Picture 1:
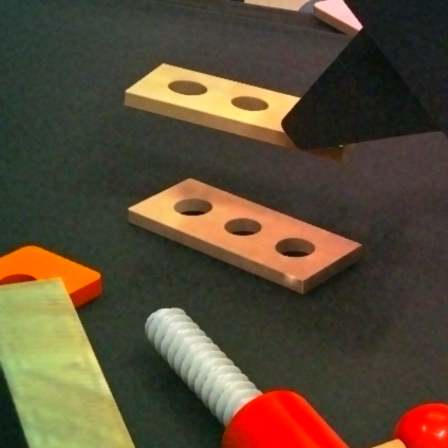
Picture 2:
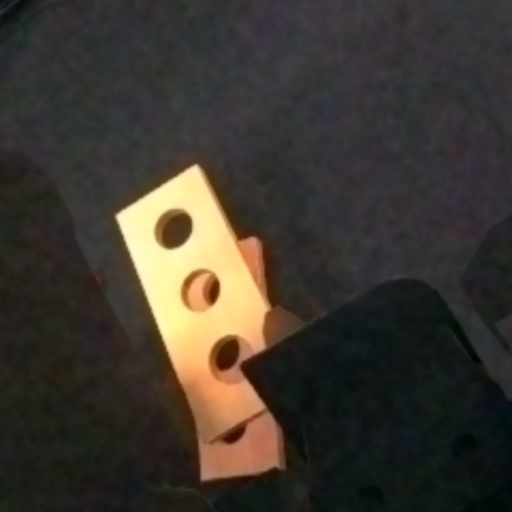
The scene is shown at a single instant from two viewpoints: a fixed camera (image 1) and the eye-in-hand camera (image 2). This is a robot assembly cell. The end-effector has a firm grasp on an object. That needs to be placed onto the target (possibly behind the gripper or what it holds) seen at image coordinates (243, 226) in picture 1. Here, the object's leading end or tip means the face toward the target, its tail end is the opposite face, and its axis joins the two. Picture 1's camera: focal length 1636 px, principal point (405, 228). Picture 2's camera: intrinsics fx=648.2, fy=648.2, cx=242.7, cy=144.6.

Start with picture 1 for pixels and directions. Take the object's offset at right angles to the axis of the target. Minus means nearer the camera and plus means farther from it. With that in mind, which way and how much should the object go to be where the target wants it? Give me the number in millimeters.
-14 mm

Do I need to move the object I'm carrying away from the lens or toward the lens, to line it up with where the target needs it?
I need to move it toward the lens.

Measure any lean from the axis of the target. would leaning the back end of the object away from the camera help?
no

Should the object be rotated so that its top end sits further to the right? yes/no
no

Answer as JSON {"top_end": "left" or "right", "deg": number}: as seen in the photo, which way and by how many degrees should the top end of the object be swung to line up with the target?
{"top_end": "left", "deg": 6}

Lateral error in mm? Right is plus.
1 mm

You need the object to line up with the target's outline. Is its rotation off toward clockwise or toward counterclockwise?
It's off toward counterclockwise.
